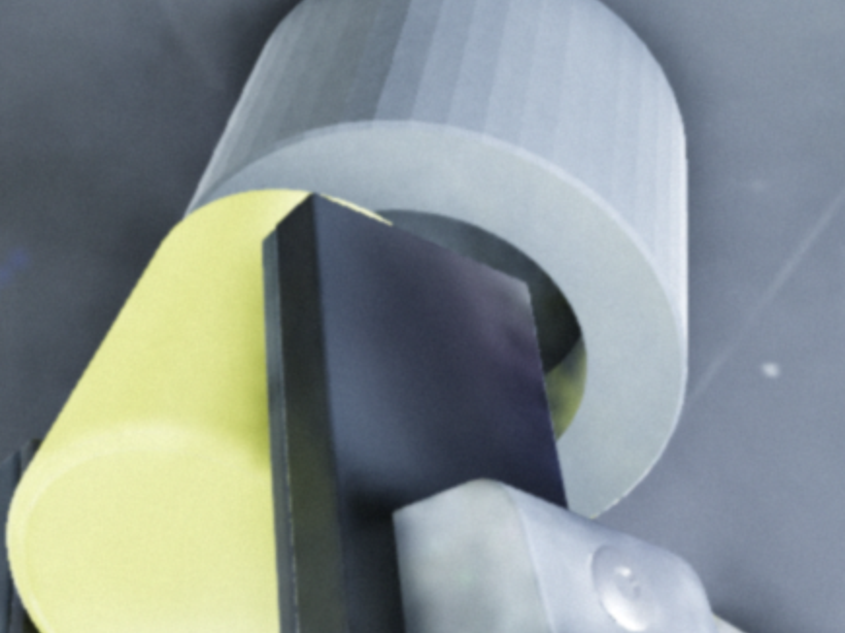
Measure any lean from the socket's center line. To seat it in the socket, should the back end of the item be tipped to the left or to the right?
right
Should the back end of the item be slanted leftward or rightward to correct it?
It should be slanted rightward.
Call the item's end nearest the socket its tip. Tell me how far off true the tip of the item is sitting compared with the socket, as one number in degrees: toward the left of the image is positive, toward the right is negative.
-4°
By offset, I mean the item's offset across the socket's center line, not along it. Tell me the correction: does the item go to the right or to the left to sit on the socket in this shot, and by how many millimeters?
To the right, 10 millimeters
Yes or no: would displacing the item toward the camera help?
No
